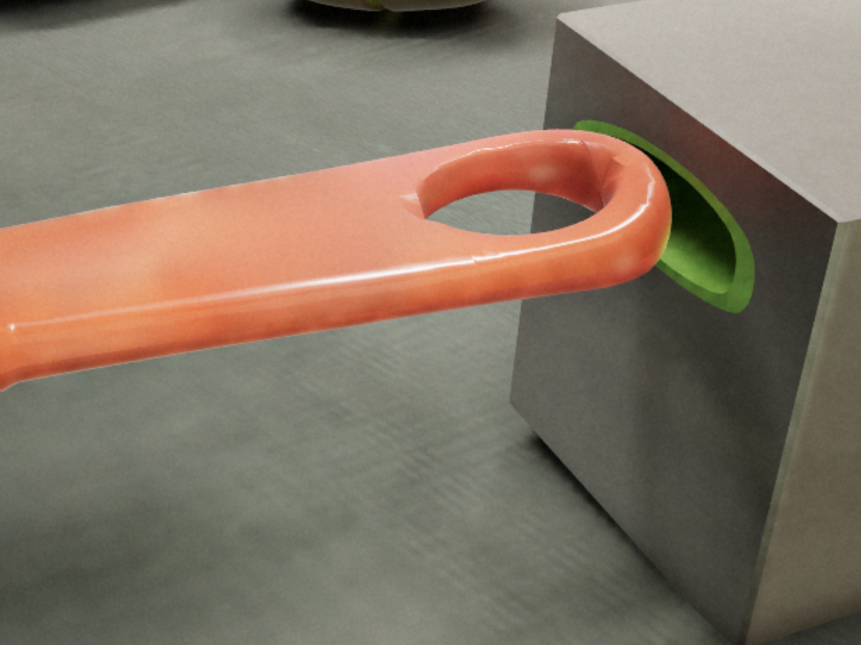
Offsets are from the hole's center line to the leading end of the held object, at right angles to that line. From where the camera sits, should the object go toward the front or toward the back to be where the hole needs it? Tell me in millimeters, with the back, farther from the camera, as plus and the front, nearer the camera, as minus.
+5 mm

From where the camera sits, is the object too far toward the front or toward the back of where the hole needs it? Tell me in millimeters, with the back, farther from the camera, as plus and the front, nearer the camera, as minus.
-5 mm

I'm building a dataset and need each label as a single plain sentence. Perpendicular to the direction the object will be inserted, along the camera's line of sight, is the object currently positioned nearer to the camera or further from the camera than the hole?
It is positioned nearer to the camera.

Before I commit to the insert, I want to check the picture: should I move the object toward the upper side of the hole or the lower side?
Move it toward the lower side in the picture.

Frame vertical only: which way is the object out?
Toward the top
